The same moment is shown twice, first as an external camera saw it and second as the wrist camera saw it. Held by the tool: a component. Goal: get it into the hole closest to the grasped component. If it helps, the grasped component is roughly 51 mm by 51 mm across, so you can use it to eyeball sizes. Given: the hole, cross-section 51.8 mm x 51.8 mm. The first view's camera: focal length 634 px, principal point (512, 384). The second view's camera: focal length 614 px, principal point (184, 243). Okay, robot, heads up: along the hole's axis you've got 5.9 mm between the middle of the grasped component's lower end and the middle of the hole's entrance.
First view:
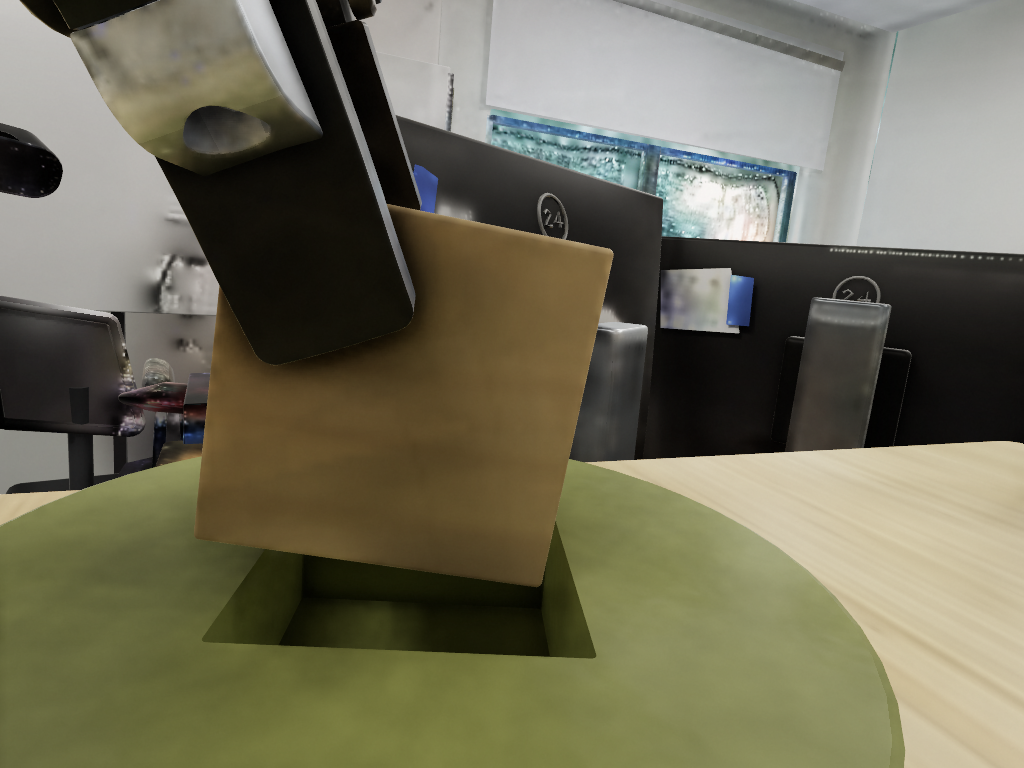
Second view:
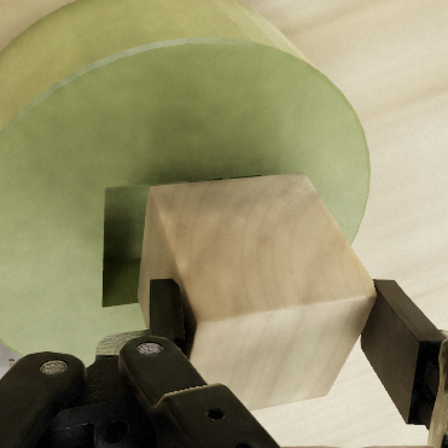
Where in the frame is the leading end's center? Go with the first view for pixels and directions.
(391, 499)
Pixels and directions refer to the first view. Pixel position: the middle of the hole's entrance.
(419, 558)
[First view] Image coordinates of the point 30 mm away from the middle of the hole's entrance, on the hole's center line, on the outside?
(430, 387)
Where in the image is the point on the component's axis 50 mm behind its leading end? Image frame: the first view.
(436, 226)
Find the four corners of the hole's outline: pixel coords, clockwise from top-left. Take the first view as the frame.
(305, 493), (551, 507), (597, 658), (199, 642)
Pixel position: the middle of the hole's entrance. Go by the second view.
(178, 244)
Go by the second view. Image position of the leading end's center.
(216, 237)
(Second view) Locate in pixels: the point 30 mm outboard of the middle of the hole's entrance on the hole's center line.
(205, 306)
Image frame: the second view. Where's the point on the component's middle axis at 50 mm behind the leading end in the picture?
(270, 362)
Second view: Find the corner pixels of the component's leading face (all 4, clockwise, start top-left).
(147, 185), (305, 171), (270, 277), (136, 296)
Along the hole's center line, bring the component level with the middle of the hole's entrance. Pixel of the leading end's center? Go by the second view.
(210, 226)
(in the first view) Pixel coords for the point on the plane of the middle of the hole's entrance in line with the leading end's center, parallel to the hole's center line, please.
(389, 529)
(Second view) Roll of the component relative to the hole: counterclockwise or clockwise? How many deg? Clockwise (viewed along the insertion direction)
counterclockwise, 0.7 deg
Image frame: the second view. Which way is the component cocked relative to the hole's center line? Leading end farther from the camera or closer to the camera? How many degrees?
closer, 5.3 deg
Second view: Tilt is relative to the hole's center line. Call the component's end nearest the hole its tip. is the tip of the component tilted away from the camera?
no
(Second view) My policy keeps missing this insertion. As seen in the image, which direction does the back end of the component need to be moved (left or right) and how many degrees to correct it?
Right, 2.7 degrees
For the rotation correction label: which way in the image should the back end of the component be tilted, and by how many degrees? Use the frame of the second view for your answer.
Right, 2.7°
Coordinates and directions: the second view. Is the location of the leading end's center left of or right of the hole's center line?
right
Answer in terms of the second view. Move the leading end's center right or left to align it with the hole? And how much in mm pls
left, 12.6 mm
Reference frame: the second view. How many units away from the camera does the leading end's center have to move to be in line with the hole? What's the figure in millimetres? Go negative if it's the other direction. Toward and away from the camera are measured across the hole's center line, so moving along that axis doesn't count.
+1.1
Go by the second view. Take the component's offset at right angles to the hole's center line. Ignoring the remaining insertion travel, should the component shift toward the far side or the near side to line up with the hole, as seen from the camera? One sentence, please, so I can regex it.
It should shift toward the far side.
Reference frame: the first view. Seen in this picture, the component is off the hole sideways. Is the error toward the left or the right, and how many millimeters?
Toward the left, 5.6 mm
